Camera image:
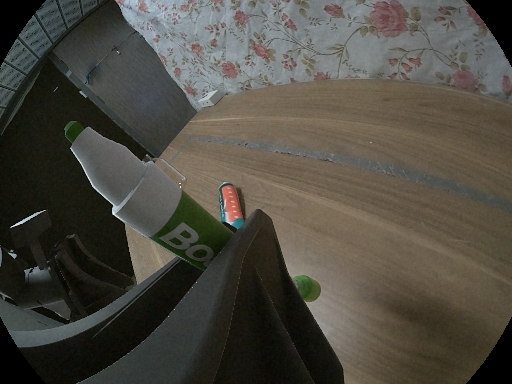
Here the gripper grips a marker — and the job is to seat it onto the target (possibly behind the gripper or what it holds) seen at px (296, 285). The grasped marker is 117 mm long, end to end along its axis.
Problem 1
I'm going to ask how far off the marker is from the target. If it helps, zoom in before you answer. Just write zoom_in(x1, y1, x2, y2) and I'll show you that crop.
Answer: zoom_in(240, 250, 340, 350)
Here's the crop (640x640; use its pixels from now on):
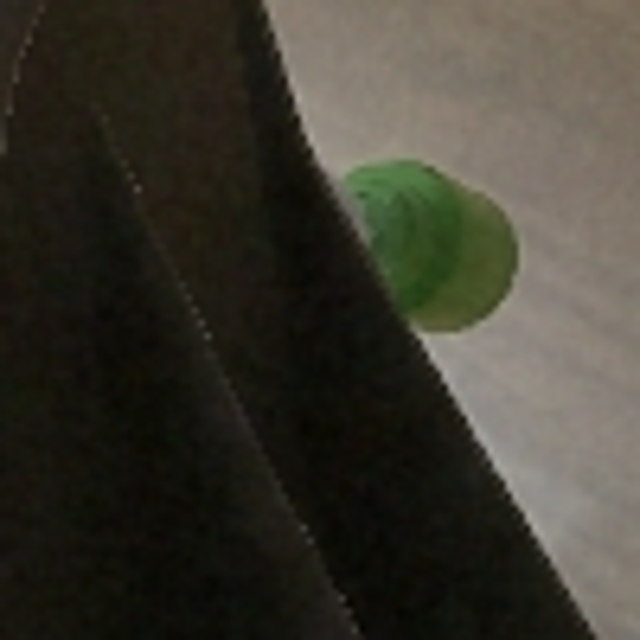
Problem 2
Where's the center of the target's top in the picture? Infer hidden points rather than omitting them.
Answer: (360, 229)
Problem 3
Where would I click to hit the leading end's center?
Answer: (279, 254)
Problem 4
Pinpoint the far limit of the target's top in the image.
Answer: (312, 213)
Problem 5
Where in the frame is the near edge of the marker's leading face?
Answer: (362, 283)
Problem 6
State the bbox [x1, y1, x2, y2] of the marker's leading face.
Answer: [193, 164, 371, 347]
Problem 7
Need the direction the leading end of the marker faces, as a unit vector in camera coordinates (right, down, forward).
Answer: [0.52, 0.61, 0.60]
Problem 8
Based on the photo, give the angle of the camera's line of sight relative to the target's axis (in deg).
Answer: 23°
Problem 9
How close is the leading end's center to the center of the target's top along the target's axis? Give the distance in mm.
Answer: 10.9 mm
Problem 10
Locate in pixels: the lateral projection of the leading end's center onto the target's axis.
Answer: (315, 212)
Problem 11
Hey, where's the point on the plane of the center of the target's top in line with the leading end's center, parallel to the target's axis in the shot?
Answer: (326, 268)
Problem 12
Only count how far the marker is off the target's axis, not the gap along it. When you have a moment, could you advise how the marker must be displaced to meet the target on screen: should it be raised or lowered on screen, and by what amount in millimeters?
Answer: Raised, 4.7 mm
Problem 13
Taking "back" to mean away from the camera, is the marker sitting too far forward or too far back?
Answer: too far back
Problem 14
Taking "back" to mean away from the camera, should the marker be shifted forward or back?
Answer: forward
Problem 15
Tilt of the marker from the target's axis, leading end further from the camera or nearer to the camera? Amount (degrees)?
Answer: nearer, 2°
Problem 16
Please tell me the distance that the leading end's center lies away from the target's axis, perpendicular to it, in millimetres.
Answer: 5.0 mm
